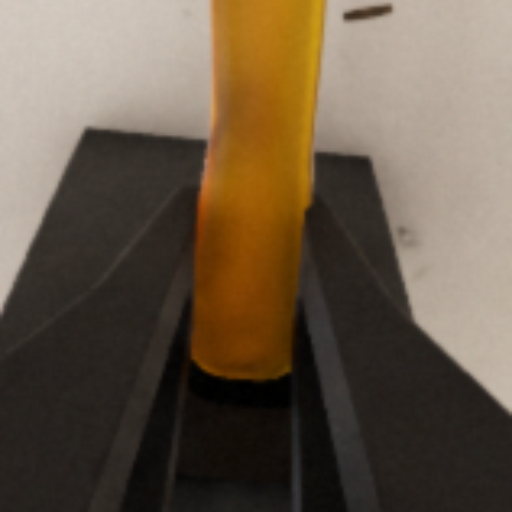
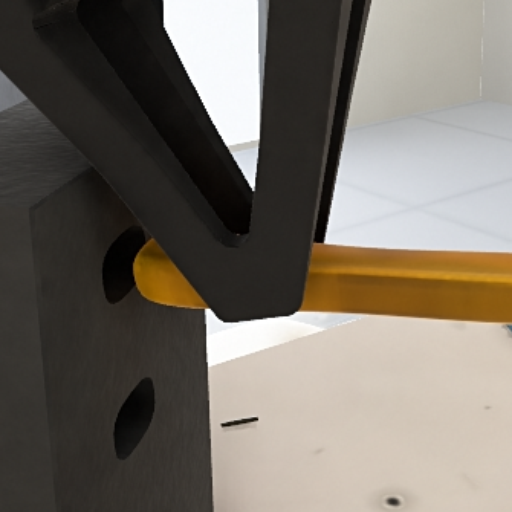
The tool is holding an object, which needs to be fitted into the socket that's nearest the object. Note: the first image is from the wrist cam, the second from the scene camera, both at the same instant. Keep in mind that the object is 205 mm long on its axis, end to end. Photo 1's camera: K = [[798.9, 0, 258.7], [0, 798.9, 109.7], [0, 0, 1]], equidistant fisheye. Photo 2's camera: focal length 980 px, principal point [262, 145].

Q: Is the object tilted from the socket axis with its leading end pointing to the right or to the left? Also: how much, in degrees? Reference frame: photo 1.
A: Right, 3°

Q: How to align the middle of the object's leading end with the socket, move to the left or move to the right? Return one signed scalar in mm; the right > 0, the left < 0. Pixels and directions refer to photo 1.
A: 0.5

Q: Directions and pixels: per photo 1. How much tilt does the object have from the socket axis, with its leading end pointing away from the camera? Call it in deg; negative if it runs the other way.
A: 0

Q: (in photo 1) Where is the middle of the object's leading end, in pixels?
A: [243, 367]

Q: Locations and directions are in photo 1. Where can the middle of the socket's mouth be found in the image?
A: [245, 381]

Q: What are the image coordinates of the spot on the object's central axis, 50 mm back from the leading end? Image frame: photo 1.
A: [262, 71]

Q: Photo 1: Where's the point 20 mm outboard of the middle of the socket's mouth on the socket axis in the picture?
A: [259, 282]

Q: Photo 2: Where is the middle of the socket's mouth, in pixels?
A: [125, 263]

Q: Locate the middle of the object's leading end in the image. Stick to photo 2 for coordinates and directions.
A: [140, 264]

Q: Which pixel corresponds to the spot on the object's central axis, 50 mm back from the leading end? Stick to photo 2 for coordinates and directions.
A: [417, 282]

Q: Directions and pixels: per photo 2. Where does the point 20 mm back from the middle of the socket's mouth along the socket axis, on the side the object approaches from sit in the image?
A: [230, 272]

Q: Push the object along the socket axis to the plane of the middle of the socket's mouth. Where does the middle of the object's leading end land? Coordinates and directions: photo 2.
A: [126, 262]

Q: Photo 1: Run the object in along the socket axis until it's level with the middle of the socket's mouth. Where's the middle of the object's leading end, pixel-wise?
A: [241, 380]
